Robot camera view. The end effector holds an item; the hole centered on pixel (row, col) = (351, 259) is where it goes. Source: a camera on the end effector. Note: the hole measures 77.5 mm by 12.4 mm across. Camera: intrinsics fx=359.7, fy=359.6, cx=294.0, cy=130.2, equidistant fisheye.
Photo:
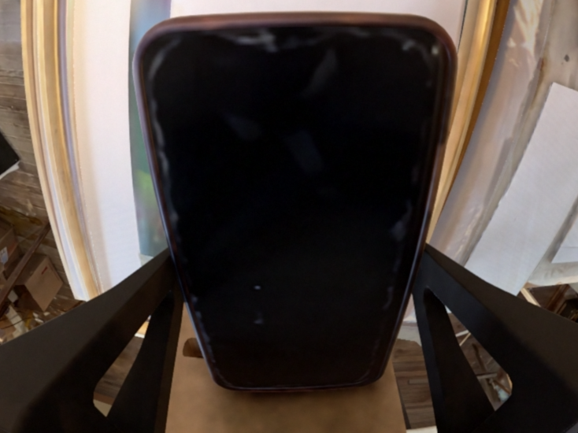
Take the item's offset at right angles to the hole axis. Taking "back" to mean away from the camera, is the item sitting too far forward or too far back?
too far forward
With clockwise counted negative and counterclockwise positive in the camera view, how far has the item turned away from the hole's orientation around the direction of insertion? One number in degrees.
+2°
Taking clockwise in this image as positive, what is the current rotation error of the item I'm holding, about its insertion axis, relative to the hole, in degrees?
-2°
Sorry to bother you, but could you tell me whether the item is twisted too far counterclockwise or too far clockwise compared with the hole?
Counterclockwise
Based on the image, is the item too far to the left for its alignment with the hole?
No
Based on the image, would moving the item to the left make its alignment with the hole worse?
No
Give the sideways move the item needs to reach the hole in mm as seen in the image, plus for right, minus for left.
-16.2 mm
